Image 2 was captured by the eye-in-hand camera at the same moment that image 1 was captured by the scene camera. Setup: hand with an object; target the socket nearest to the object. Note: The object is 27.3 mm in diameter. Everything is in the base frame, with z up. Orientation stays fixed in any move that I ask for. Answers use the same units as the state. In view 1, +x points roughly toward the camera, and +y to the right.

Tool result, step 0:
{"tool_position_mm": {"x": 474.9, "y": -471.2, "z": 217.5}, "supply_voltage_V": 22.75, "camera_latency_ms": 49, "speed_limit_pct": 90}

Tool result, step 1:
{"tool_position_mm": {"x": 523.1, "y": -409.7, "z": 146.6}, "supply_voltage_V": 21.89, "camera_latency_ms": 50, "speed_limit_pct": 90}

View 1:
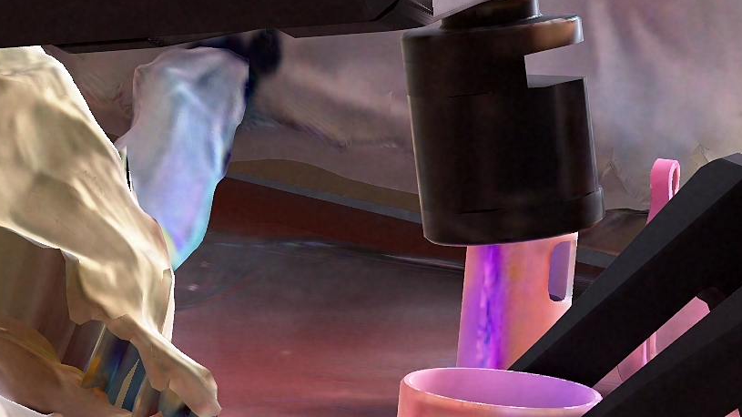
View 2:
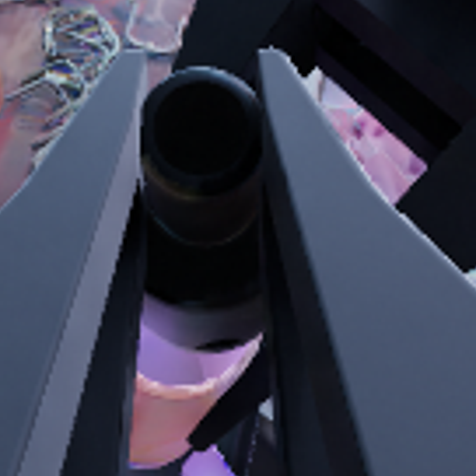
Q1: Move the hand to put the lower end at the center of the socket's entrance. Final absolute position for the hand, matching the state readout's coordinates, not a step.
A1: {"x": 521.1, "y": -409.2, "z": 122.2}
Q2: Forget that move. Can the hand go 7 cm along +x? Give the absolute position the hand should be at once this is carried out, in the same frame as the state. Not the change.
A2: {"x": 593.1, "y": -409.7, "z": 146.6}
